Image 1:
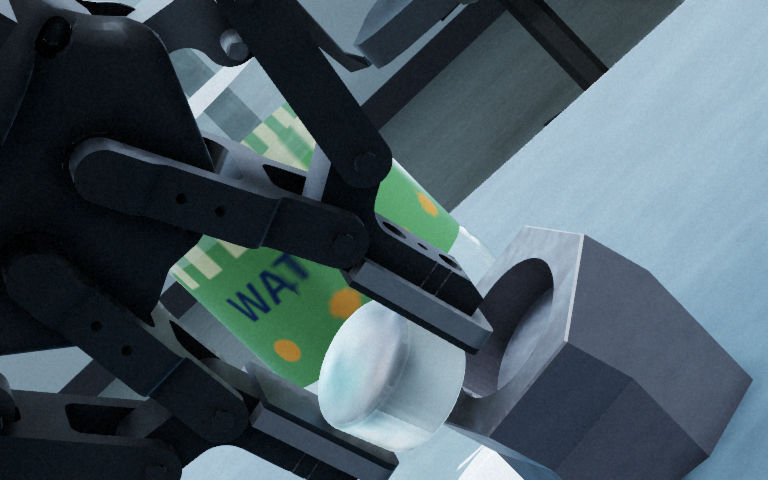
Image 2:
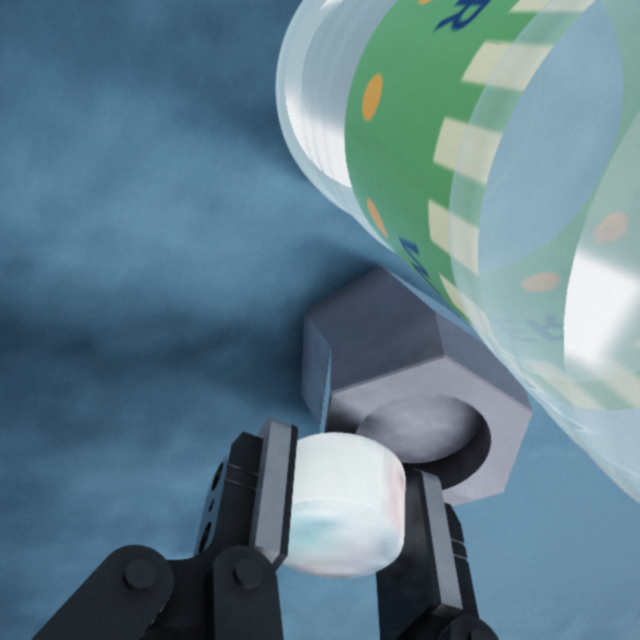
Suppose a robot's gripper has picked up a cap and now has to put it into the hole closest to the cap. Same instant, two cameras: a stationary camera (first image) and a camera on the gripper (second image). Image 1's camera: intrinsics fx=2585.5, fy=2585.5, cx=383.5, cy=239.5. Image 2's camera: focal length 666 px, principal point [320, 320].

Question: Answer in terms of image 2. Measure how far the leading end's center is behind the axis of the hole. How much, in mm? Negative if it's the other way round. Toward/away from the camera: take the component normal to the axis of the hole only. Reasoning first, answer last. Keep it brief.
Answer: Image 2: leading end at [339, 472], hole at [421, 446]
Image 1: leading end at [422, 389], hole at [505, 327]
Let g be the gap along the axis, d the offset away from image 2's camera, and s the offset to the right in image 2
s ≈ -21.0 mm
In image 2 it looks 3.8 mm out along the axis: 0.7 g + 0.71 d + 0.06 s = 3.8
In image 1 it looks 9.9 mm out along the axis: 0.9 g - 0.42 d + 0.14 s = 9.9
Solving: g = 12.0 mm, d = -4.8 mm
Answer: -4.8
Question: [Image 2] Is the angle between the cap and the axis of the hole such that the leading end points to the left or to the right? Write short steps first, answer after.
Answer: Leading end at [339, 472]
10 mm back along its center line: [337, 507]
If it were straight, that would be at [339, 504]
The difference has a component of 2.7 px to the left
At about 4.3 px/mm, that's 2.7 / 4.3 = 0.6 mm
Its tail end leans asin(0.6 / 10) = 3° that way, so its leading end points to the right
Answer: right
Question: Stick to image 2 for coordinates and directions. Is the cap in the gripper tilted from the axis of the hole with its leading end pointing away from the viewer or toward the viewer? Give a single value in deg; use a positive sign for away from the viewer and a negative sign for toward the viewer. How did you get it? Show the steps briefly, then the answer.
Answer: If it were straight, the cap would be seen about 46° from end-on
It's seen about 53° from end-on
Its tail end leans 53 - 46 = 7° away from the viewer, so its leading end points toward the viewer
Answer: -7
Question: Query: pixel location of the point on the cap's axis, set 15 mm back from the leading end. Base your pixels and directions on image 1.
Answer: [372, 364]
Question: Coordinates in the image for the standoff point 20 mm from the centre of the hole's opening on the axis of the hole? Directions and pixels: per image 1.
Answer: [436, 289]
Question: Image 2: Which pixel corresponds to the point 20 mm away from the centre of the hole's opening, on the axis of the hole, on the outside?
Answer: [430, 506]
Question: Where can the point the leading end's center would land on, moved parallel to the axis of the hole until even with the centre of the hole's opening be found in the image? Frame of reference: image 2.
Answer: [339, 437]
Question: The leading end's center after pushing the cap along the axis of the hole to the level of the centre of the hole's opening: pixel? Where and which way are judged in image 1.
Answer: [464, 411]
